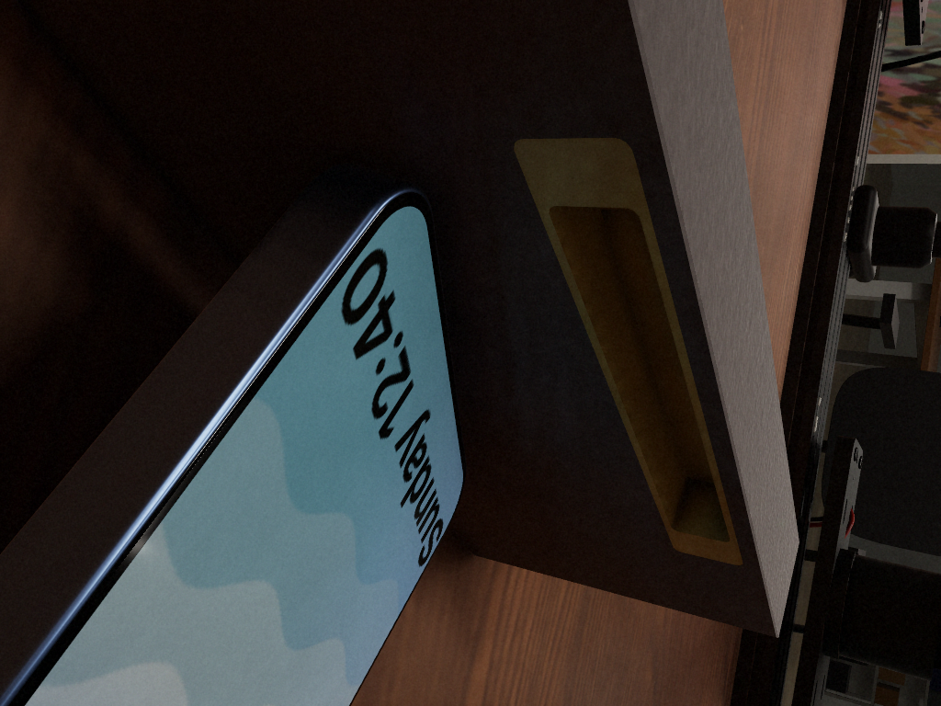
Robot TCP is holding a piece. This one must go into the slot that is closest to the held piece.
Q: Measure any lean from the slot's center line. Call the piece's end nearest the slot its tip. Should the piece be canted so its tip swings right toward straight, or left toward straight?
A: Left
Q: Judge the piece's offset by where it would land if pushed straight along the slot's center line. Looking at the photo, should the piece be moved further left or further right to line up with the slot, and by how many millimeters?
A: Further right, 31.3 mm
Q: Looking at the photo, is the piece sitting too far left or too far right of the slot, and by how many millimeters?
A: Too far left, 31.3 mm
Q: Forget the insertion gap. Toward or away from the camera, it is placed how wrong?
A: Too much toward the camera
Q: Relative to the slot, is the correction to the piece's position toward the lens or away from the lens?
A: Away from the lens
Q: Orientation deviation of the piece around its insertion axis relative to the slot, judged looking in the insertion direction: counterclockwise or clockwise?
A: clockwise
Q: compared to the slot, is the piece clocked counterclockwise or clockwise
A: clockwise
